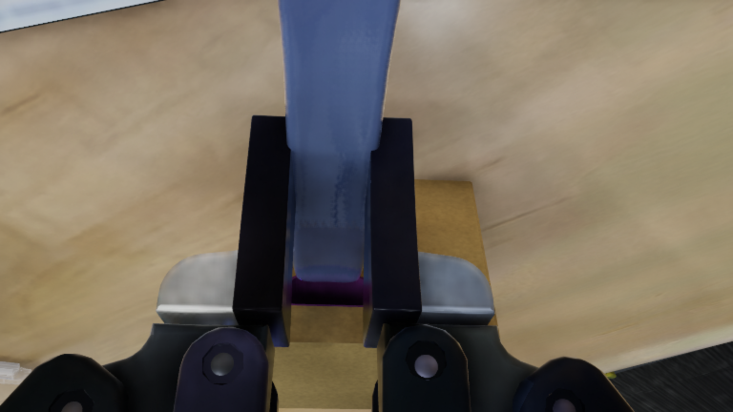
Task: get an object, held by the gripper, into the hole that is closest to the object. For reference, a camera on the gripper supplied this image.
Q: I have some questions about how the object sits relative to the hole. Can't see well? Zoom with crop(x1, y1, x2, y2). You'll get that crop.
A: crop(220, 70, 480, 330)
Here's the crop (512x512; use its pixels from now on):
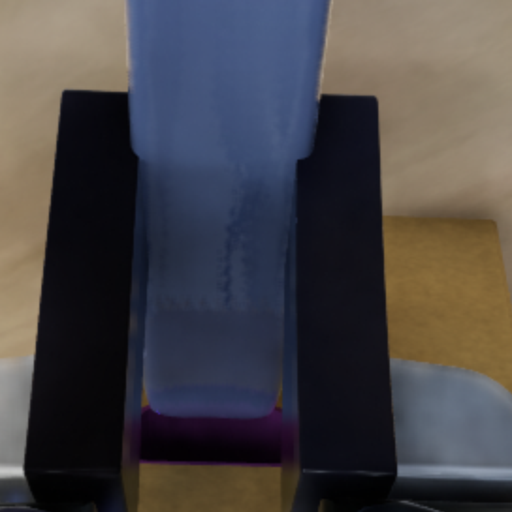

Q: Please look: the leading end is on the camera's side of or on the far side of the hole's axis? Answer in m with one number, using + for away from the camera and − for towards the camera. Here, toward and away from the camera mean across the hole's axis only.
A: 0.002

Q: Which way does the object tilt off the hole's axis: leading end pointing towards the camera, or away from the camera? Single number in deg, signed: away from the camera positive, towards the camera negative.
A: 14

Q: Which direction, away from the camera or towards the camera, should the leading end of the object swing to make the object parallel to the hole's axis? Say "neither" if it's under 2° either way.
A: Towards

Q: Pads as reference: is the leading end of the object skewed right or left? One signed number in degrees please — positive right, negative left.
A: -1
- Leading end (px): (211,410)
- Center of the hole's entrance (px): (214,429)
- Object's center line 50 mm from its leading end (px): (217,242)
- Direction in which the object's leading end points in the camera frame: [-0.07, 0.46, 0.88]
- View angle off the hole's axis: 33°
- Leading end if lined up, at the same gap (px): (214,419)
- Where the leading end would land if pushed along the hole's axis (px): (211,420)
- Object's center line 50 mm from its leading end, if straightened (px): (219,154)
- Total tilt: 14°
